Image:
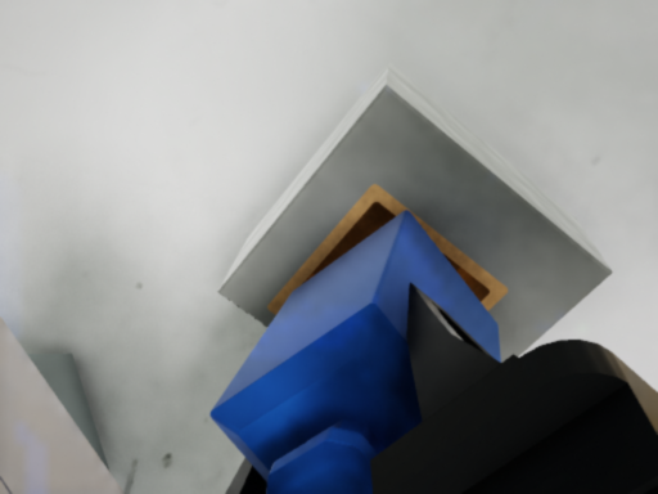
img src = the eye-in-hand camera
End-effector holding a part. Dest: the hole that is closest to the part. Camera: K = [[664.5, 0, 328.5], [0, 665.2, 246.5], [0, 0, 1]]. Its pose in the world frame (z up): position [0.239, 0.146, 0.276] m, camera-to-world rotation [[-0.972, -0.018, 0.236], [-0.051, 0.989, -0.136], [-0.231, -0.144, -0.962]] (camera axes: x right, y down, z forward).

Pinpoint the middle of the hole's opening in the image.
(384,299)
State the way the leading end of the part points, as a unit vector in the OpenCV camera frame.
[0.20, -0.31, 0.93]
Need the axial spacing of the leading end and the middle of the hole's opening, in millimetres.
5.5
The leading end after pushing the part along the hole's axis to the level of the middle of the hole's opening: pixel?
(392,300)
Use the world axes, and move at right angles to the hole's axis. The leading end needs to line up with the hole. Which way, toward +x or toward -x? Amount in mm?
2.4 mm +x
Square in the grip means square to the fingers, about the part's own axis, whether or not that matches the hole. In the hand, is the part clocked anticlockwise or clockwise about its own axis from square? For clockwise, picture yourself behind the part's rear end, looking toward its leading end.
clockwise
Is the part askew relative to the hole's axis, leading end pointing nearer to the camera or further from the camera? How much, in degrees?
4.7° further
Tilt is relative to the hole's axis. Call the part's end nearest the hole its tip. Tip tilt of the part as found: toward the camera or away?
As found, the tip is tilted 4.7° away from the camera.
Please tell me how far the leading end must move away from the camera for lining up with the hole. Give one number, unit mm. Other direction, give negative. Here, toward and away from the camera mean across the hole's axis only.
-0.4
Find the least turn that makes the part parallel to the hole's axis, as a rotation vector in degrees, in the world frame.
[-5, -5, 2]
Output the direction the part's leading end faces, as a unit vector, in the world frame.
[0.03, -0.44, -0.90]
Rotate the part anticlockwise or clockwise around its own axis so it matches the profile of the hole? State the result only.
anticlockwise
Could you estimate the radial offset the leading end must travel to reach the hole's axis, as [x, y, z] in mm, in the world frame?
[2.4, -0.3, 0.5]
